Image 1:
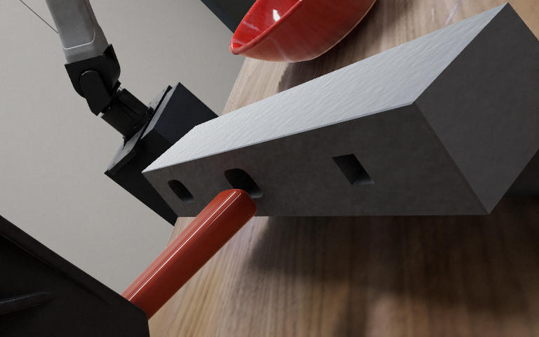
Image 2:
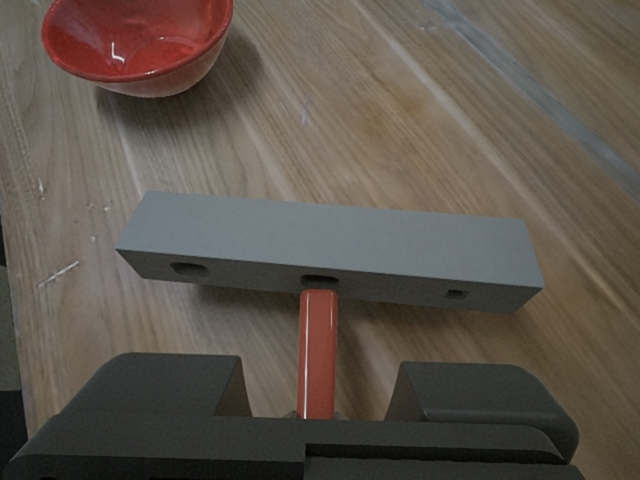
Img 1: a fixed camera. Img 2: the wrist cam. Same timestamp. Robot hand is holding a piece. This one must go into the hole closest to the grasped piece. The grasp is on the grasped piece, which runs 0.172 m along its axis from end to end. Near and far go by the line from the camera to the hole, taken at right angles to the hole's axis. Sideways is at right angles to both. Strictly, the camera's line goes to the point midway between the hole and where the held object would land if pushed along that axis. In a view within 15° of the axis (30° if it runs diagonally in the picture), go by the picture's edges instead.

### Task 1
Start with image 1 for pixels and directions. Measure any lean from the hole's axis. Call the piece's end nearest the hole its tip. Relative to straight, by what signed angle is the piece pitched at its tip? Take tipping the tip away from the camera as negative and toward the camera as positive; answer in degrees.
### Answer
-4.5°

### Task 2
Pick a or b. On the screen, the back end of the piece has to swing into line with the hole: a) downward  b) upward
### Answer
b

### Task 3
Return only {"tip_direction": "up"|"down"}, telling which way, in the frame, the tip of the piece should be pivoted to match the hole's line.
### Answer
{"tip_direction": "down"}
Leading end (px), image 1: (242,198)
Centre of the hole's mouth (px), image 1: (242,183)
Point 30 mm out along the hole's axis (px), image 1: (187,235)
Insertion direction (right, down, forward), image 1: [0.66, -0.63, 0.41]
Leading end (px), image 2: (319,291)
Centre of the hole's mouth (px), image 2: (319,282)
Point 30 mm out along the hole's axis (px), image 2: (312,336)
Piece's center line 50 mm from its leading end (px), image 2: (316,391)
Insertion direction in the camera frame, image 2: [0.11, -0.81, 0.58]
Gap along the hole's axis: 3.8 mm
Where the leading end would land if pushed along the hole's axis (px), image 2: (320,285)
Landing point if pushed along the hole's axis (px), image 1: (249,191)
